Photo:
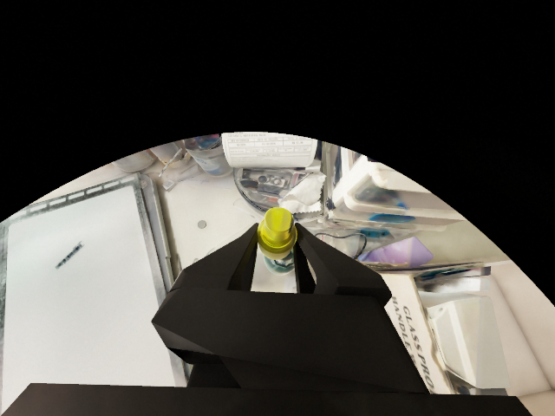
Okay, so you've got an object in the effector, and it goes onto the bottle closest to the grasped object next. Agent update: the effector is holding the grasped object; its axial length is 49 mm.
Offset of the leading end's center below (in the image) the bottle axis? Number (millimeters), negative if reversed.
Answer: -8.1

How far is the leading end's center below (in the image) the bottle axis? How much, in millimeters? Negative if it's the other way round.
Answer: -8.1

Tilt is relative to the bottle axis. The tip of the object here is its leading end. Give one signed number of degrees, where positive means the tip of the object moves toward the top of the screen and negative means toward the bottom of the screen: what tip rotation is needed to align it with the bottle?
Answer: 6

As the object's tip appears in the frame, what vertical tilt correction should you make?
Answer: Tip tilted up

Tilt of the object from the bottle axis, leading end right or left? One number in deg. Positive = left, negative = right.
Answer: 0
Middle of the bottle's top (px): (284, 253)
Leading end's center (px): (275, 241)
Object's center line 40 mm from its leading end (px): (278, 224)
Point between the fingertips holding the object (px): (276, 229)
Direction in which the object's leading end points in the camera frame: [-0.05, 0.44, 0.90]
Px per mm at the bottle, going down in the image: 1.2

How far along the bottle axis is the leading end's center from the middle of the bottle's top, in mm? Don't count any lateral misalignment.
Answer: Can't tell exactly when looking along the axis: probably 5 to 20 mm. A side view would settle it.
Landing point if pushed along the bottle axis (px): (275, 243)
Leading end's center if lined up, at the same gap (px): (285, 252)
